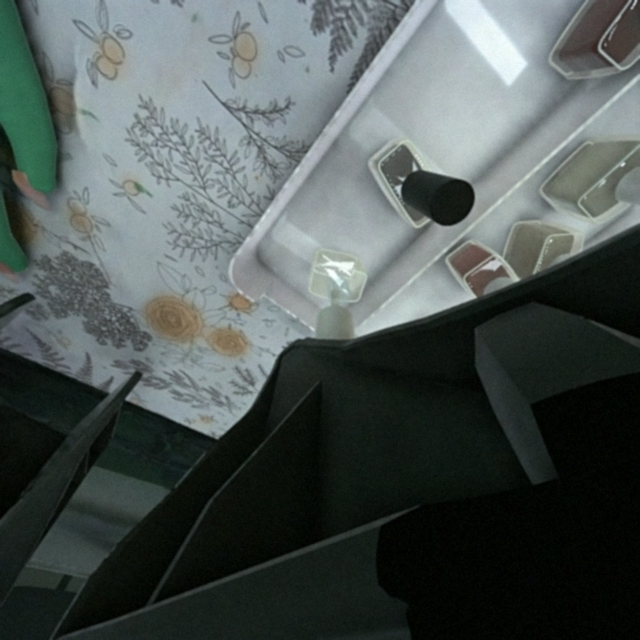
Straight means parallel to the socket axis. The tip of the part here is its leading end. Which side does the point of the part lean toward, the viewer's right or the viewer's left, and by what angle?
The viewer's right, 3°

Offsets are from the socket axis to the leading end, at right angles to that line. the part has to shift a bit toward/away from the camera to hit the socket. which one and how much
away, 5.9 mm

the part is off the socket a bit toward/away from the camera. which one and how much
toward, 5.9 mm

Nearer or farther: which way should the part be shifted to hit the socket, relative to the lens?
Farther

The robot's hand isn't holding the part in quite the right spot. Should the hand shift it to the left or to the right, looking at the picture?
It should shift it to the right.

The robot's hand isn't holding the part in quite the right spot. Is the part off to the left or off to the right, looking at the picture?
It's off to the left.
